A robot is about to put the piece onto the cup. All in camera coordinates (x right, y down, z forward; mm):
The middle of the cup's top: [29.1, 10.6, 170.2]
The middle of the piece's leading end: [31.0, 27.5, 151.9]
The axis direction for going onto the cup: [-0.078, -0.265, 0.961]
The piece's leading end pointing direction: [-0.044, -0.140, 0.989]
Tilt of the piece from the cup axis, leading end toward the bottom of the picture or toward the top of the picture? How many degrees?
7.4° down

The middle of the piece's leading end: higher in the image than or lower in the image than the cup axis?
lower

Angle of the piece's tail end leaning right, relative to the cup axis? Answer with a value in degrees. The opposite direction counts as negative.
-1.9
